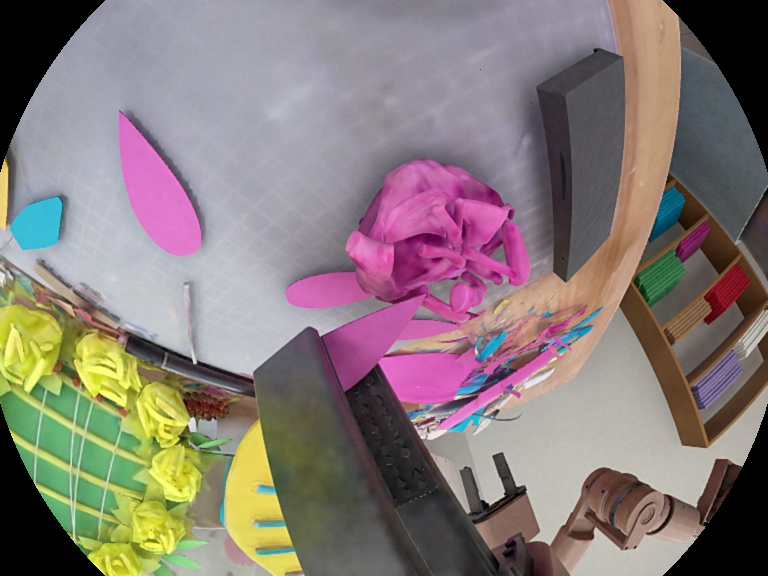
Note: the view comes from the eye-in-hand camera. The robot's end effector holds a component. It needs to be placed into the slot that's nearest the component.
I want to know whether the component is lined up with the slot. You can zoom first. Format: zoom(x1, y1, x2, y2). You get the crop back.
zoom(270, 60, 650, 440)
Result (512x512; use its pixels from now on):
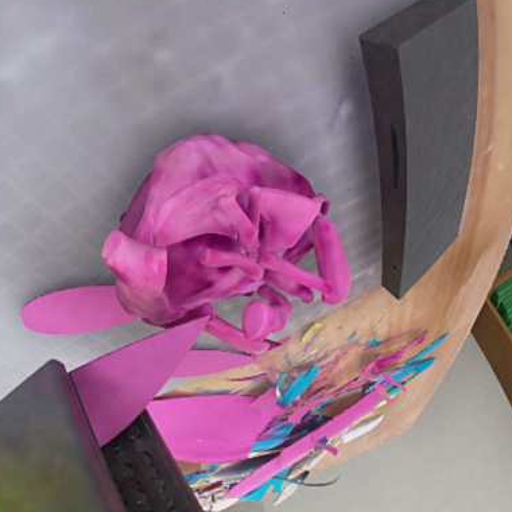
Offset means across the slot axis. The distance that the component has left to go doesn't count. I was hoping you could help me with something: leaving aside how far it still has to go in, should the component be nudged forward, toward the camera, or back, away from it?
back
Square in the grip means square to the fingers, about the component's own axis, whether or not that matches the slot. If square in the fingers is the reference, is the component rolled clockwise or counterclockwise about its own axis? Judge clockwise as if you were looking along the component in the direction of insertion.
Counterclockwise
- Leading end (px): (211, 314)
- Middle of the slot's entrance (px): (395, 157)
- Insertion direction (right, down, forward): [0.77, -0.63, -0.12]
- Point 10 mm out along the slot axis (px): (373, 176)
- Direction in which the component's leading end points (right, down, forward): [0.77, -0.63, -0.14]
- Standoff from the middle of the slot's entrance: 65.2 mm
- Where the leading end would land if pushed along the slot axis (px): (402, 148)
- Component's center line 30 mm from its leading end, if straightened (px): (108, 395)
